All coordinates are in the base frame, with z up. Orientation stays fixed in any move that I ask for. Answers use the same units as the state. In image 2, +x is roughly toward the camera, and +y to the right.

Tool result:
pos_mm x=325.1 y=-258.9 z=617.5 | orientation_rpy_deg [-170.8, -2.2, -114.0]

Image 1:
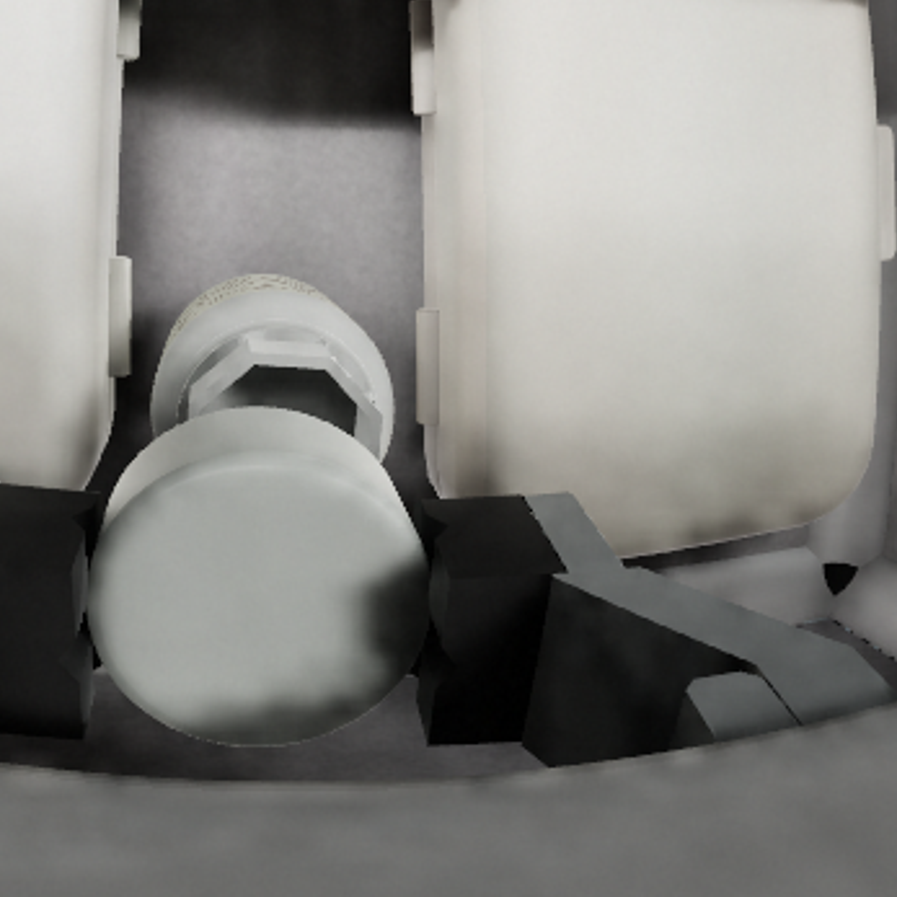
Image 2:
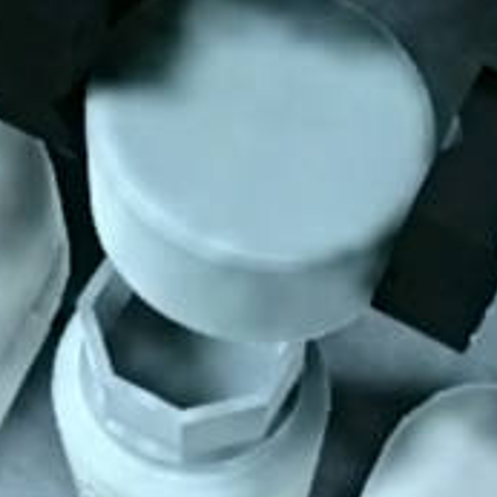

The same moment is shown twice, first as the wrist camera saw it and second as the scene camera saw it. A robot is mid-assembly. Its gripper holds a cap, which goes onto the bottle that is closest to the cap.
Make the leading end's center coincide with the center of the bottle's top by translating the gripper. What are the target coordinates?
x=328.0 y=-264.6 z=597.9
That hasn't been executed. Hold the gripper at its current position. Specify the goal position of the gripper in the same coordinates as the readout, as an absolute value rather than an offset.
x=325.1 y=-258.9 z=617.5
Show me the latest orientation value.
[-170.8, -2.2, -114.0]
